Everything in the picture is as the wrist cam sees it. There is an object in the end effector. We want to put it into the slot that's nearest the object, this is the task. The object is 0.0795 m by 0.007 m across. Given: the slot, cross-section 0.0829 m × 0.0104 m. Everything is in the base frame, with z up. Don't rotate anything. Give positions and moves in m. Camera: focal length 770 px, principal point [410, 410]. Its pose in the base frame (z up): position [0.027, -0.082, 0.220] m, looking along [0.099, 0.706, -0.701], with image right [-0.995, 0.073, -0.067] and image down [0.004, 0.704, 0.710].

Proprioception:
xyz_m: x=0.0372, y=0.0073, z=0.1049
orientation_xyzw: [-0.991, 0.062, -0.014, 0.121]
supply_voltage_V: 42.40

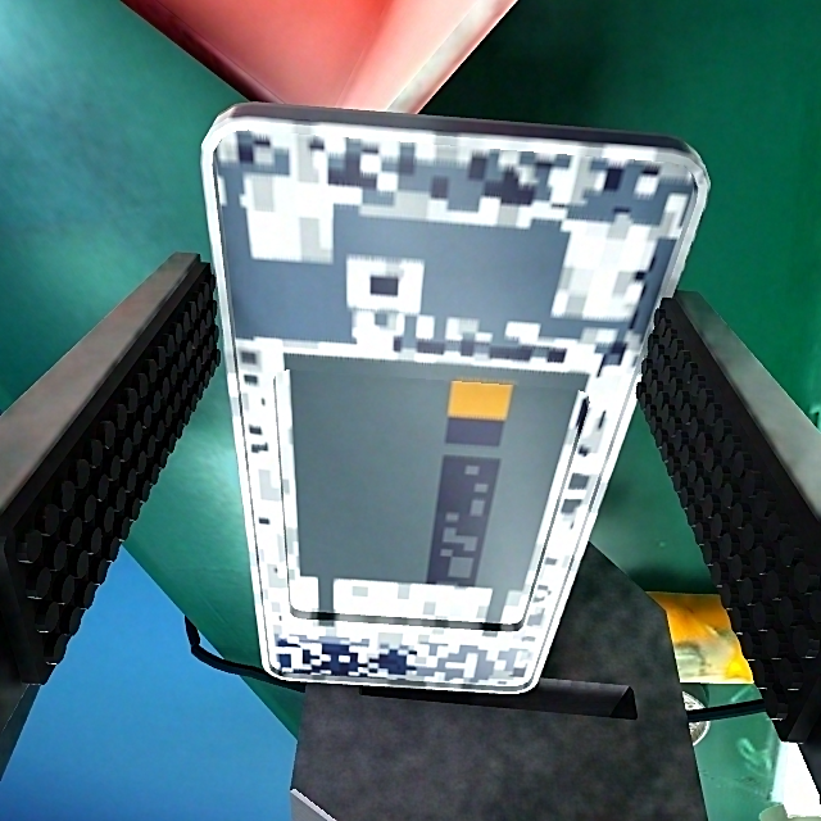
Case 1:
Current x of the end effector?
0.0372

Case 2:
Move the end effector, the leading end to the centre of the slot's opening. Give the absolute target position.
x=0.0081, y=0.0137, z=0.1050
